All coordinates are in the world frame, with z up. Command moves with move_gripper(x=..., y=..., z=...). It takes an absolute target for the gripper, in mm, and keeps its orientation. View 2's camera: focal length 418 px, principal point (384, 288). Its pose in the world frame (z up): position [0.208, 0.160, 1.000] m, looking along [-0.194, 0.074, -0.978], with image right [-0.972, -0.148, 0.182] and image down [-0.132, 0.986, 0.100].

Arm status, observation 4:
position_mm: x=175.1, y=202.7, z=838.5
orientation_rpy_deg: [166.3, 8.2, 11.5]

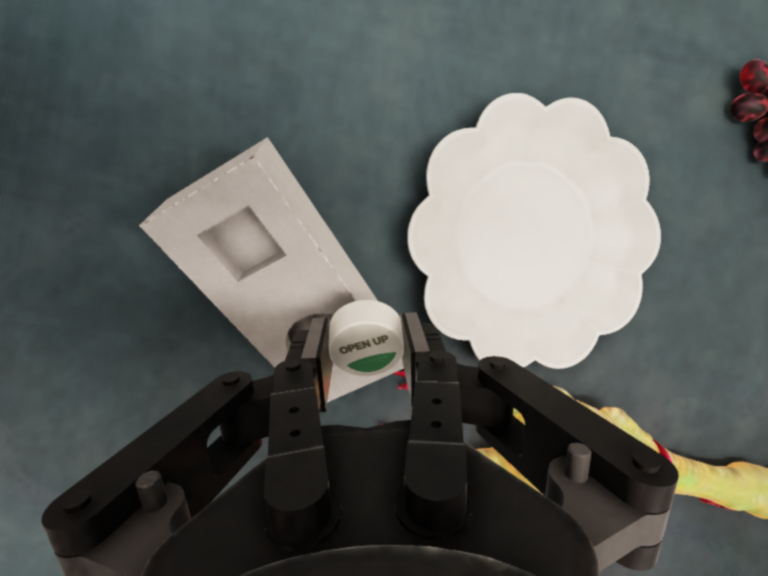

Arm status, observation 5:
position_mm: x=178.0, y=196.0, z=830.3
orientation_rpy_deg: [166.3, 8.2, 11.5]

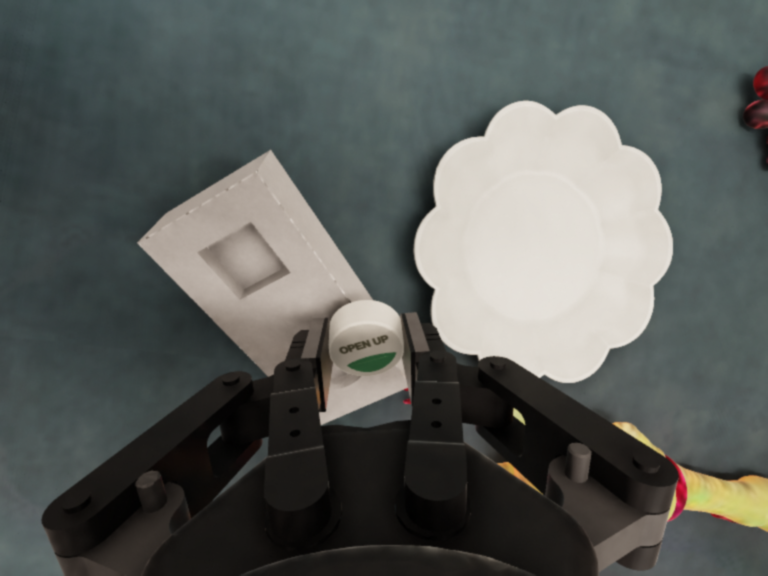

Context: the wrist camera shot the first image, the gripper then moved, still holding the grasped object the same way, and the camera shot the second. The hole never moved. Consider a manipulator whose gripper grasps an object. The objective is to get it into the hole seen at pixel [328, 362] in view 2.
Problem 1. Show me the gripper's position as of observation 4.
x=175.1, y=202.7, z=838.5

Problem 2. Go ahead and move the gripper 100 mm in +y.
move_gripper(x=178.0, y=296.0, z=830.3)
